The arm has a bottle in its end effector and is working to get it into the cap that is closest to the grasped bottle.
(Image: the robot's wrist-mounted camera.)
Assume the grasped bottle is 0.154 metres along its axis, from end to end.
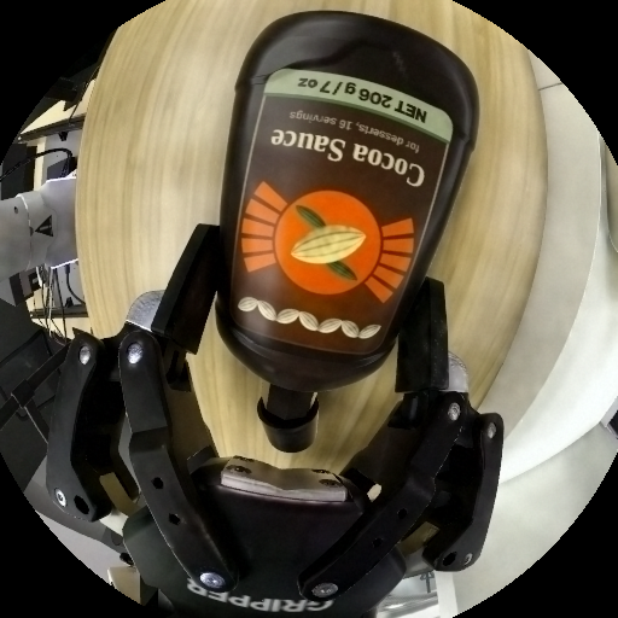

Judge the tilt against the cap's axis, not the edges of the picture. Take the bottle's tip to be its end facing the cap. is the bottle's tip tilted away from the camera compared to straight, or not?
yes

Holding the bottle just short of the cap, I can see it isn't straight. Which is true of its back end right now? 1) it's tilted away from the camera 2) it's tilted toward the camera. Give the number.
2

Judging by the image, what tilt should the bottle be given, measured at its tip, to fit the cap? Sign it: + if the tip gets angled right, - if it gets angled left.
14°

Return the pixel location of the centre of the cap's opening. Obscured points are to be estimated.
(287, 404)

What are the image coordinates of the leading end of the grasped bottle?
(287, 398)

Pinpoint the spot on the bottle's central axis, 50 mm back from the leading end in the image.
(309, 311)

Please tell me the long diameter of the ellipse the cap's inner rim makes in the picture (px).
54 px

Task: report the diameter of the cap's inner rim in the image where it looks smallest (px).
40 px

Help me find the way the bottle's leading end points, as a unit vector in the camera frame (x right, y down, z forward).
[-0.21, 0.86, 0.46]

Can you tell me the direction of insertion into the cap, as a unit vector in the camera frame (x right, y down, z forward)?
[0.04, 0.90, 0.43]

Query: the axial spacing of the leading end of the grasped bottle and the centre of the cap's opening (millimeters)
4.3 mm

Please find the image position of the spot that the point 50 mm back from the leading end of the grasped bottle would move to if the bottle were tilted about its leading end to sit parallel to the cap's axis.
(275, 306)

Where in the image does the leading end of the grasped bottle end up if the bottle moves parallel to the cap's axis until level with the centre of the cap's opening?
(288, 404)
